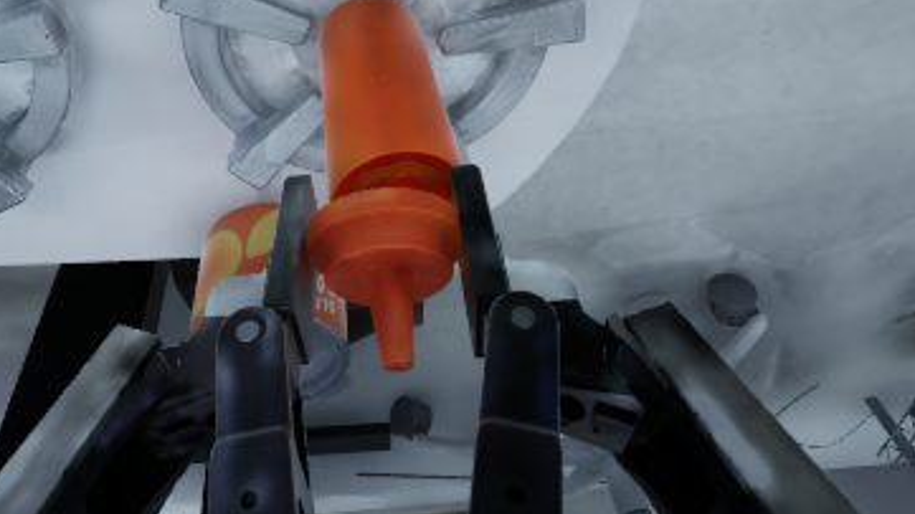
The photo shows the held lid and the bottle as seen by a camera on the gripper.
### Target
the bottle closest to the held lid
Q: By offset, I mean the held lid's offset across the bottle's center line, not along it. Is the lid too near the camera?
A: Yes
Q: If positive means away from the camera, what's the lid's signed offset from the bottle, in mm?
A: -5.9 mm
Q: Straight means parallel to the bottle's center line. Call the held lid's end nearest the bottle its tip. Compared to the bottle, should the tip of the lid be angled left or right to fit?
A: Left.
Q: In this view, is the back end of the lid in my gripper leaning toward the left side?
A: Yes
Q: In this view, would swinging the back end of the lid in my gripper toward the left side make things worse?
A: Yes
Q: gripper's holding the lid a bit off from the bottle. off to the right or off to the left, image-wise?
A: to the left
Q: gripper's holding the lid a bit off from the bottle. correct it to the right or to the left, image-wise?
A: to the right
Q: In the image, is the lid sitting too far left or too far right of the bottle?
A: Left
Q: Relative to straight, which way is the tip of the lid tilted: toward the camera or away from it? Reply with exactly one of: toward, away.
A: toward
